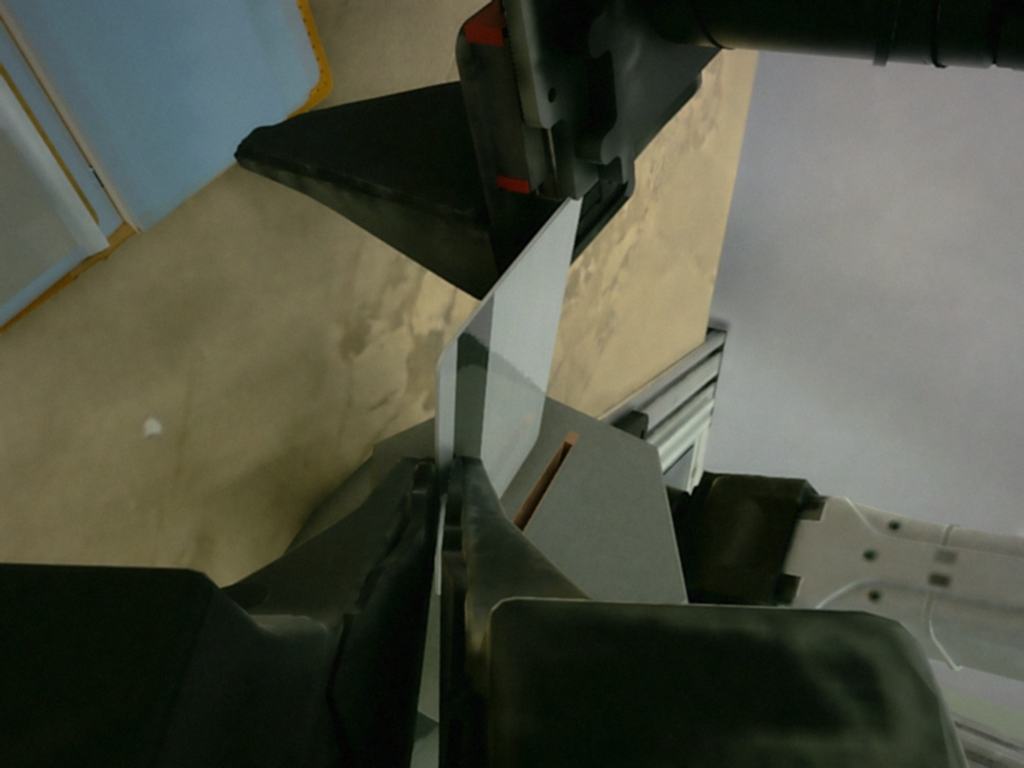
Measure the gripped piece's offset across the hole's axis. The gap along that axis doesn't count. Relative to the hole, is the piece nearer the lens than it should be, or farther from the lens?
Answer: Nearer

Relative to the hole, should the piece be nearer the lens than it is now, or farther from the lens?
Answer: Farther

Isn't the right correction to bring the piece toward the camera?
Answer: No

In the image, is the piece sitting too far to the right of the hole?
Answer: No
